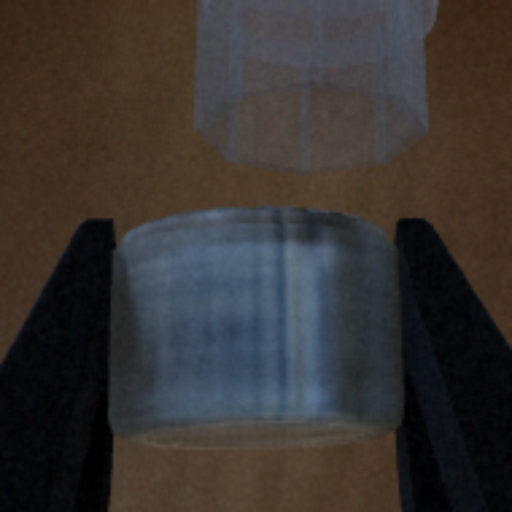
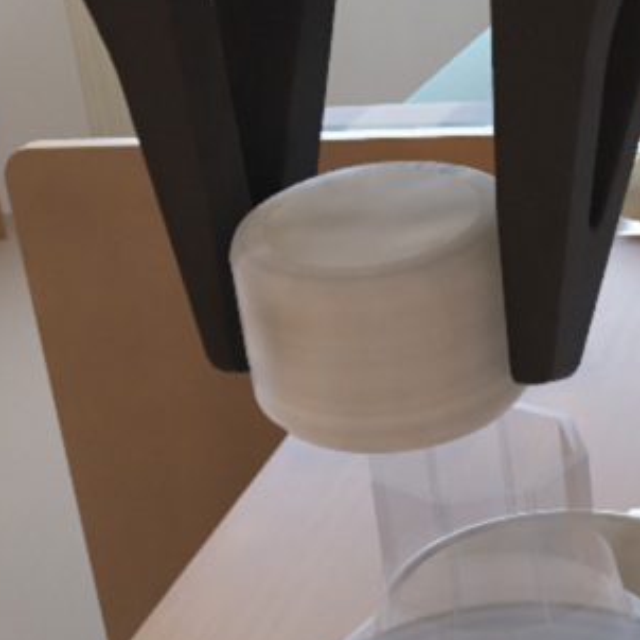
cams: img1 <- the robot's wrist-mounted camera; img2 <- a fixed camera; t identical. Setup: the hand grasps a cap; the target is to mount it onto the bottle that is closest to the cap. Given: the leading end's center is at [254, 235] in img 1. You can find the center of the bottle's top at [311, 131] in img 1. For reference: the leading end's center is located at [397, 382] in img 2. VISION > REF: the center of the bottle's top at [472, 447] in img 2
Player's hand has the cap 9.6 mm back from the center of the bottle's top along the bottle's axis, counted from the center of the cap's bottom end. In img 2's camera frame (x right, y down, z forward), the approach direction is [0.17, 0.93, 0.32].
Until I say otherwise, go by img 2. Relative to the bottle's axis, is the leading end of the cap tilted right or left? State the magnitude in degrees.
right, 1°

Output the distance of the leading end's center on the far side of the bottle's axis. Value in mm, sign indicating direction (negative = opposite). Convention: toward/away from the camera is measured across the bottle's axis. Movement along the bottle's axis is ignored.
-2.4

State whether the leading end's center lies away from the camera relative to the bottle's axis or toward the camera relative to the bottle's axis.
toward

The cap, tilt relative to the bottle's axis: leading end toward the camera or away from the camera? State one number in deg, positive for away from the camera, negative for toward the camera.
7

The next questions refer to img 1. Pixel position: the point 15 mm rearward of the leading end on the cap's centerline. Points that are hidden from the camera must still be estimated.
[256, 389]

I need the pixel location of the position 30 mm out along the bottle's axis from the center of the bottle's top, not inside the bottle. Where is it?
[313, 432]

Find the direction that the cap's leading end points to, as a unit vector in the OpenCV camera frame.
[-0.02, -0.90, 0.44]

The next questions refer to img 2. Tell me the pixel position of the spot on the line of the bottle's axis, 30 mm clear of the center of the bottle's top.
[439, 179]

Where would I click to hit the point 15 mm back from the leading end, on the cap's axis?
[377, 254]

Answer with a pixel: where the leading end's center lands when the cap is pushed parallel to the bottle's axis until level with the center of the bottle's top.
[409, 465]

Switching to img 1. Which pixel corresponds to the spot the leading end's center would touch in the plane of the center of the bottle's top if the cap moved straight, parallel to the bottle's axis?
[255, 147]

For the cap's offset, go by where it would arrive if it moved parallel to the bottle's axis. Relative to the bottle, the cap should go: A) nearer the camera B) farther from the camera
A
